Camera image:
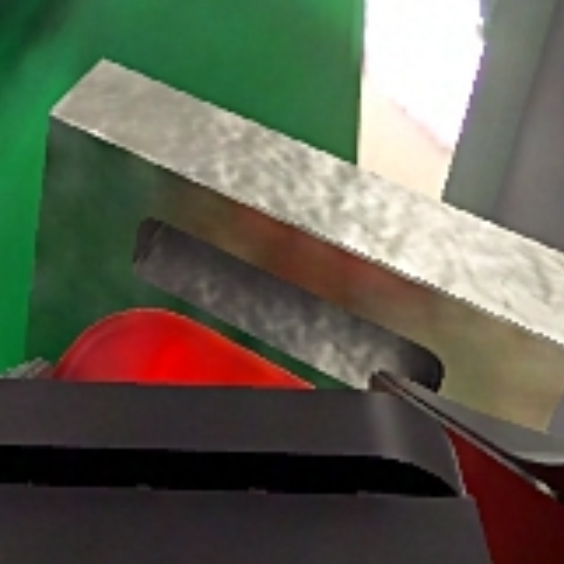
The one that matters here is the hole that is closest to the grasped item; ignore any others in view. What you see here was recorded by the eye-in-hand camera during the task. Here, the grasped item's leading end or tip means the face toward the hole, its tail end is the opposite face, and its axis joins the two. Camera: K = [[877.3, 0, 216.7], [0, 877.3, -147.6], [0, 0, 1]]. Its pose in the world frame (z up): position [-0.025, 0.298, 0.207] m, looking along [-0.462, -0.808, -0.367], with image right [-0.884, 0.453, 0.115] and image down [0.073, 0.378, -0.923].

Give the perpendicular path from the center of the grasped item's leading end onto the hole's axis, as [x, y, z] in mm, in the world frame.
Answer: [0.1, -0.2, -0.3]

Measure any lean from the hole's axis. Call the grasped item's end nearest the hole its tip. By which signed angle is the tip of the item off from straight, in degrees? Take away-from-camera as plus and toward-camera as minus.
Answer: -12°

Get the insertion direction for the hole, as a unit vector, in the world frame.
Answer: [-0.77, -0.63, 0.00]
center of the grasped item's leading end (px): (254, 368)
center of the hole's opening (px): (277, 313)
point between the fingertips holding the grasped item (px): (203, 389)
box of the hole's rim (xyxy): [134, 219, 441, 413]
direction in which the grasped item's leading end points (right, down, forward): [0.45, -0.47, 0.76]
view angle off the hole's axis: 49 degrees
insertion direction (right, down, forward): [0.40, -0.30, 0.87]
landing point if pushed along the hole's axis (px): (279, 312)
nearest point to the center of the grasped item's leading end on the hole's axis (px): (252, 368)
